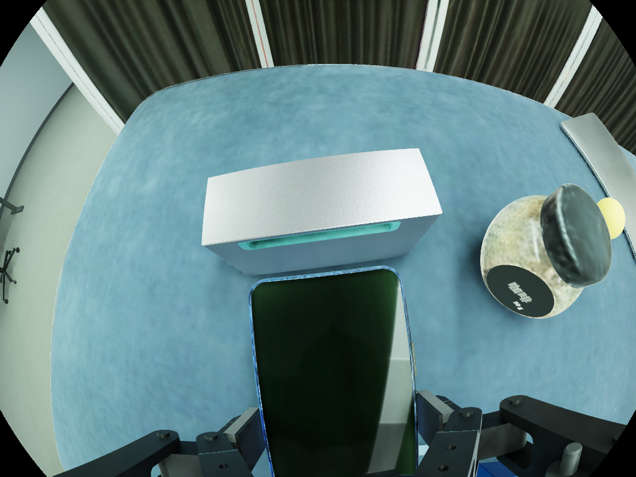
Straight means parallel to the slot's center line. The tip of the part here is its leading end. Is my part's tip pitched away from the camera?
No.
